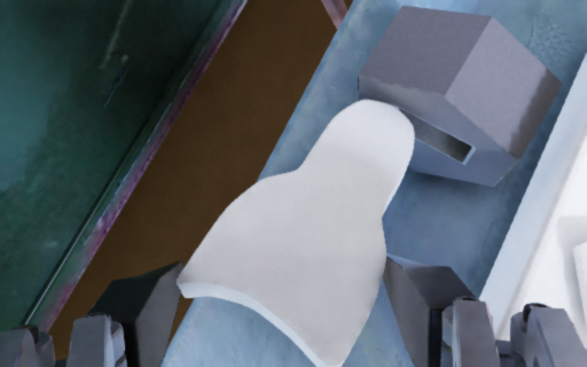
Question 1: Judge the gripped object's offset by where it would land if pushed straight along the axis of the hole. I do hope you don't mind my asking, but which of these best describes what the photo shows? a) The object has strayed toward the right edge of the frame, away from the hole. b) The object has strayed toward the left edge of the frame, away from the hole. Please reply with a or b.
b
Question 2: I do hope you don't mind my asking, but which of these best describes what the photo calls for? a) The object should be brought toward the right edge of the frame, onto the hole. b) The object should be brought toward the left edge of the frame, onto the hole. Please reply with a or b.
a
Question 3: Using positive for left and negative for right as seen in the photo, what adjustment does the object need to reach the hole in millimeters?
-15.0 mm
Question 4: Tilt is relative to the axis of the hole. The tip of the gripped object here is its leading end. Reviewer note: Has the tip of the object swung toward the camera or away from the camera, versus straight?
The tip has swung 11.1° away from the camera.
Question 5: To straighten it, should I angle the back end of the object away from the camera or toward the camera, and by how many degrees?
Away from the camera, 11.1 degrees
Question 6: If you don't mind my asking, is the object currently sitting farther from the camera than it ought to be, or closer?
closer
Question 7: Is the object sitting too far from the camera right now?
No
